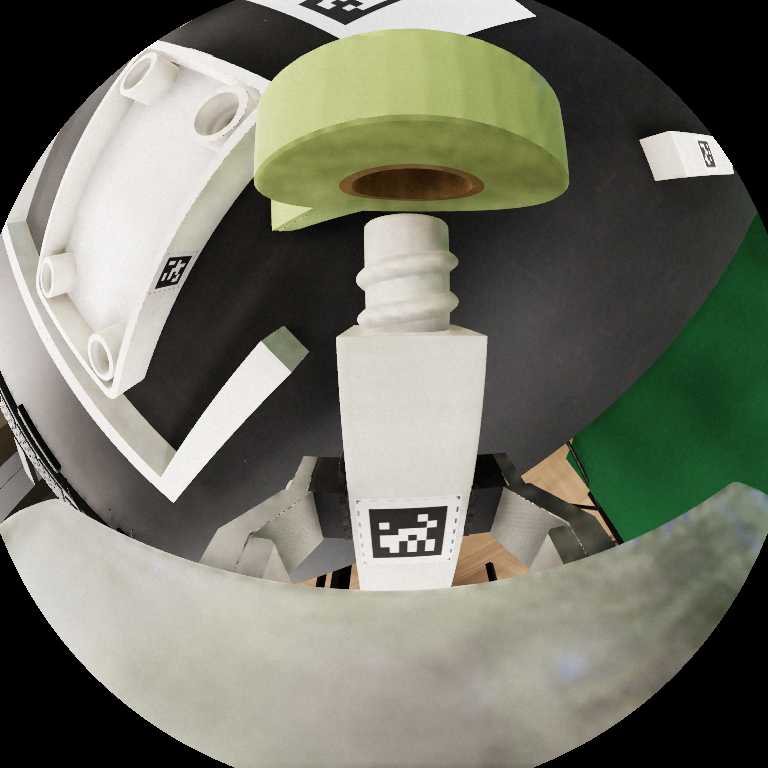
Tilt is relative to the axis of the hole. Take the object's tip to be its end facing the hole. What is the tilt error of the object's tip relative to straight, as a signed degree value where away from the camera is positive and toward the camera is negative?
+8°
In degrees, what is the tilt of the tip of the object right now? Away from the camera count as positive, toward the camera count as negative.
+8°
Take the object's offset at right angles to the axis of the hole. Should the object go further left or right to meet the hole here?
right
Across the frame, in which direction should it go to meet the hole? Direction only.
right
